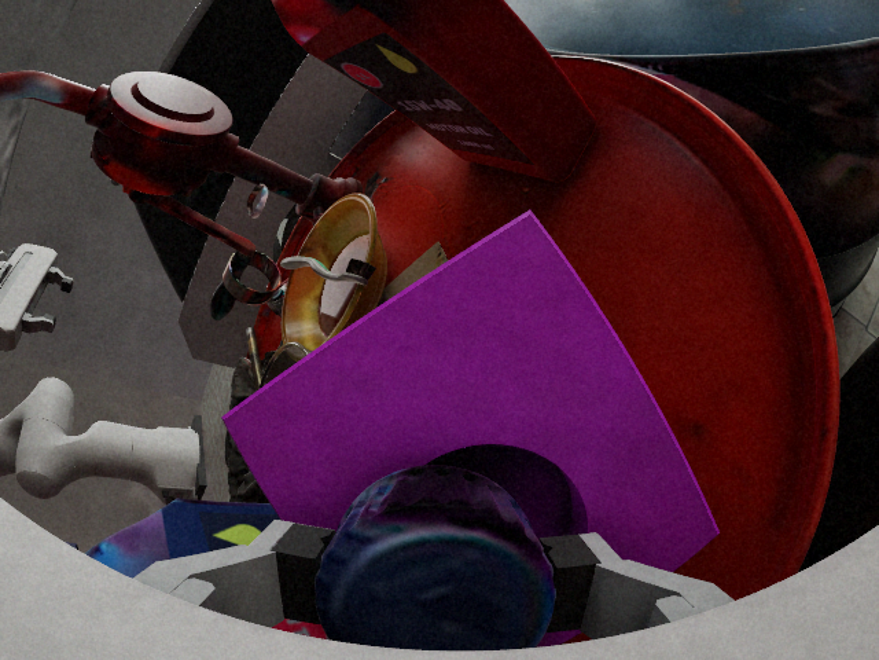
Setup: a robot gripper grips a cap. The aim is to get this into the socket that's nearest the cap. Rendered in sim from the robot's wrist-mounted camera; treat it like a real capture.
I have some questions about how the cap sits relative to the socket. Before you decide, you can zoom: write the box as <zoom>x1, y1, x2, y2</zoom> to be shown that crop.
<zoom>150, 120, 690, 660</zoom>
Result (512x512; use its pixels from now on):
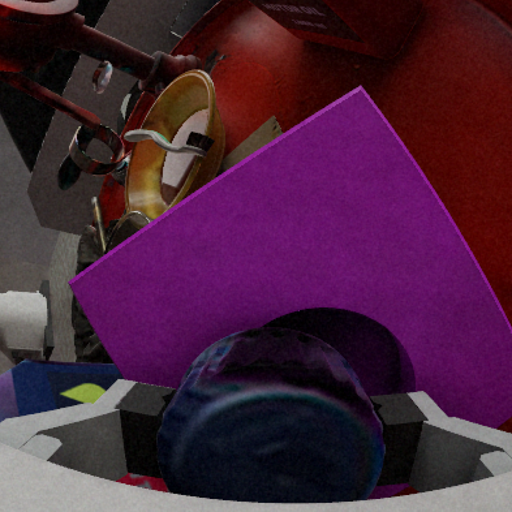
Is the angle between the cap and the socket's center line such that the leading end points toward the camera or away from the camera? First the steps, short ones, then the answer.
Leading end at (270, 415)
20 mm back along its center line: (270, 453)
If it were straight, that would be at (262, 458)
The difference has a component of 5.0 px toward the camera
At about 3.67 px/mm, that's 5.0 / 3.67 = 1.4 mm
Its rear end leans asin(1.4 / 20) = 4° that way, so its leading end points away from the camera
Answer: Away
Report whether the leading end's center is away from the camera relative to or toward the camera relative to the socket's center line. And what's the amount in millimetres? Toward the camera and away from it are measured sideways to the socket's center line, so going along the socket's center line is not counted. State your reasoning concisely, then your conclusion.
Leading end at (270, 415), socket at (320, 400)
Gap along the axis ≈ 3.3 mm
Pushed straight in, it lands at (271, 410)
Its miss has a component of 11.5 px away from the camera
Scale that way ≈ 3.23 px/mm
Offset = 11.5 / 3.23 = 3.6 mm
Answer: Away, 3.6 mm
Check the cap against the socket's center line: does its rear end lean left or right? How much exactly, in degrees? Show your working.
Leading end at (270, 415)
20 mm back along its center line: (270, 453)
If it were straight, that would be at (262, 458)
The difference has a component of 8.0 px right
At about 4.86 px/mm, that's 8.0 / 4.86 = 1.6 mm
Its rear end leans asin(1.6 / 20) = 5° that way, so its leading end points left
Answer: Right, 5 degrees
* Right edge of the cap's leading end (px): (363, 413)
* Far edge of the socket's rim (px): (315, 474)
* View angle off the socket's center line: 26 degrees
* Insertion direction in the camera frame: [0.07, 0.10, 0.99]
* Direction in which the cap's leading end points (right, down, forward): [-0.01, 0.16, 0.99]
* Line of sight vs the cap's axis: 25 degrees
